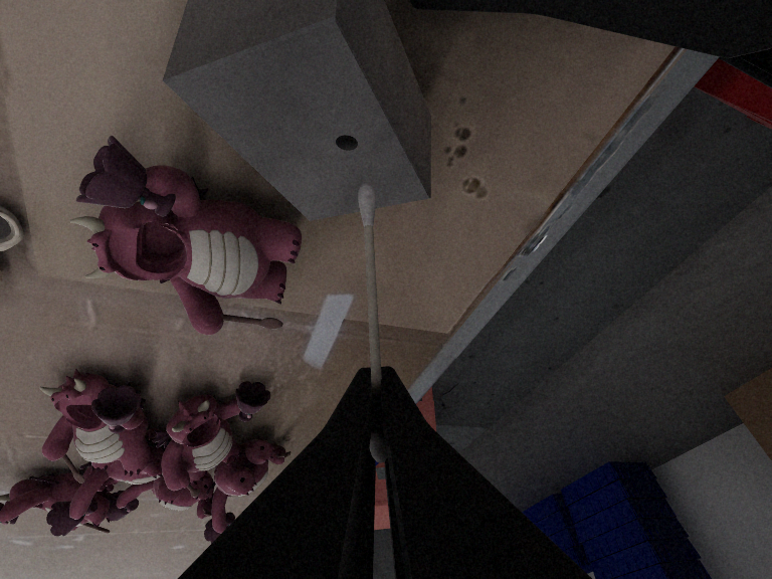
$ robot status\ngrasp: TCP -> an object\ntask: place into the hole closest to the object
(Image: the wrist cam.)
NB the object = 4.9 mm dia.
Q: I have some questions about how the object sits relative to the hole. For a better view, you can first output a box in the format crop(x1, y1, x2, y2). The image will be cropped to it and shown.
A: crop(270, 100, 460, 290)
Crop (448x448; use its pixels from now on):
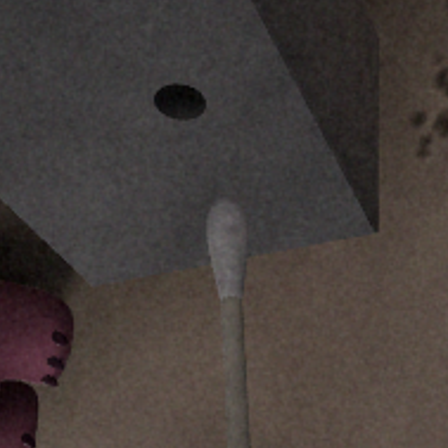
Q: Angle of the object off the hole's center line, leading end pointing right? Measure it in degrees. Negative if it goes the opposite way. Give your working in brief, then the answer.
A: Leading end at [226, 197]
30 mm back along its center line: [238, 431]
If it were straight, that would be at [209, 429]
The difference has a component of 29.0 px right
At about 9.25 px/mm, that's 29.0 / 9.25 = 3.1 mm
Its tail end leans asin(3.1 / 30) = 6° that way, so its leading end points left
Answer: -6
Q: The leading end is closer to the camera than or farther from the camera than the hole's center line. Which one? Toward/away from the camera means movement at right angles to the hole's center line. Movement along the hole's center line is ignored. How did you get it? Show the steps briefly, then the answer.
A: Leading end at [226, 197], hole at [180, 102]
Gap along the axis ≈ 10.2 mm
Pushed straight in, it lands at [231, 128]
Its miss has a component of 20.1 px farther from the camera
Scale that way ≈ 5.56 px/mm
Offset = 20.1 / 5.56 = 3.6 mm
Answer: Farther
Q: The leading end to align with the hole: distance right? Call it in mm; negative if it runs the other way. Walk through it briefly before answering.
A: Leading end at [226, 197], hole at [180, 102]
Gap along the axis ≈ 10.2 mm
Pushed straight in, it lands at [231, 128]
Its miss has a component of 52.7 px right
Scale that way ≈ 8.32 px/mm
Offset = 52.7 / 8.32 = 6.3 mm
Answer: -6.3
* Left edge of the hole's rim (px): [153, 99]
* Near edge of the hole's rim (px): [181, 84]
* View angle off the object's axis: 55 deg
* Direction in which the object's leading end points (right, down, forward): [-0.06, -0.93, 0.35]
